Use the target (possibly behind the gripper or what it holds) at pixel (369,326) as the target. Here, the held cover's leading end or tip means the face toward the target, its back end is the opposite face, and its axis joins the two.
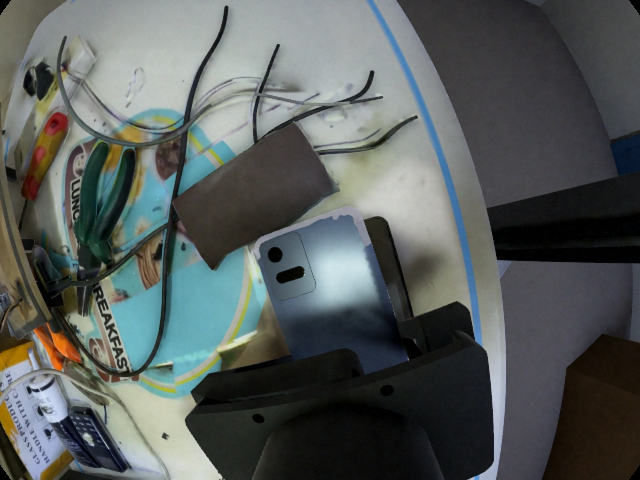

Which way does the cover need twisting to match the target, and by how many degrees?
Clockwise, 2°
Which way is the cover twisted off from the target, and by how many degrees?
Counterclockwise, 2°
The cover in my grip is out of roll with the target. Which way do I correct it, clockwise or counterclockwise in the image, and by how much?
Clockwise, by 2°.
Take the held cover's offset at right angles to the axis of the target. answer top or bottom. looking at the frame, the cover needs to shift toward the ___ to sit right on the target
bottom
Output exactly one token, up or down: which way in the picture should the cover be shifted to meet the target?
down
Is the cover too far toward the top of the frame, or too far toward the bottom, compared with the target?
Too far toward the top
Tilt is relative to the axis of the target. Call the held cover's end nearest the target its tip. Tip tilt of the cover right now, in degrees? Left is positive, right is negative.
-11°
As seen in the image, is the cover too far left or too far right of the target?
Too far left
